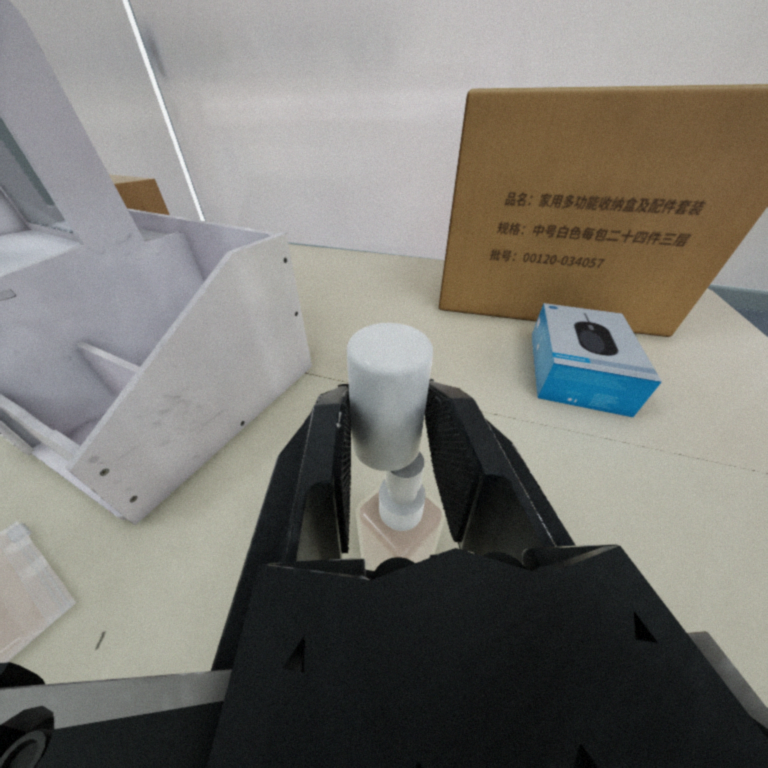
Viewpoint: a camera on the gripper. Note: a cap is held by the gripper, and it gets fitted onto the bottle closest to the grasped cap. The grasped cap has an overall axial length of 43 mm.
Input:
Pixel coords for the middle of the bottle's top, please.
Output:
(405, 459)

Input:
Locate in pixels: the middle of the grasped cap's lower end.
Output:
(386, 442)

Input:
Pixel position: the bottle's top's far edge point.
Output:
(405, 443)

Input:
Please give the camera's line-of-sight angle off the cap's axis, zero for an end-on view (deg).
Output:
38°

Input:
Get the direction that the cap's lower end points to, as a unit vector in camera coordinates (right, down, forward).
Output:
[-0.02, 0.75, 0.66]

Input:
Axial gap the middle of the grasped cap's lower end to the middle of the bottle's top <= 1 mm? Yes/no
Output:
No

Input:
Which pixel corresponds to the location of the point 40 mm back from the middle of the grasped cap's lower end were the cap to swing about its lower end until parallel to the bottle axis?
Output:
(387, 349)

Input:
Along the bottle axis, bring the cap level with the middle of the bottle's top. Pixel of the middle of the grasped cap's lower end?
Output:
(386, 455)

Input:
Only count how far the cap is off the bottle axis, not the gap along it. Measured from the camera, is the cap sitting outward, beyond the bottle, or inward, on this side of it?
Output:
Outward

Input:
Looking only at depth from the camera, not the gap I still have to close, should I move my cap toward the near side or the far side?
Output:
Toward the near side.

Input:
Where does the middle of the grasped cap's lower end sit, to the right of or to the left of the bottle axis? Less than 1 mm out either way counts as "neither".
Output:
Left
